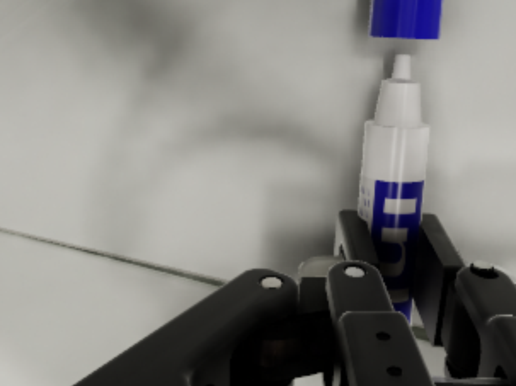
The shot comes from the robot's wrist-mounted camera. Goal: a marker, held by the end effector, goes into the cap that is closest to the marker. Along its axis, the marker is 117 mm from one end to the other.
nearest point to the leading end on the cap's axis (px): (401, 55)
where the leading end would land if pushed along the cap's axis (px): (404, 38)
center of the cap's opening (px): (403, 38)
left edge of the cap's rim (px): (374, 36)
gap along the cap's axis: 4.4 mm
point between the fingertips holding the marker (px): (382, 239)
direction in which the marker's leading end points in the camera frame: [0.04, -0.97, -0.22]
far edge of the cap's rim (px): (403, 38)
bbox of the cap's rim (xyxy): [374, 36, 432, 39]
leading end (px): (403, 55)
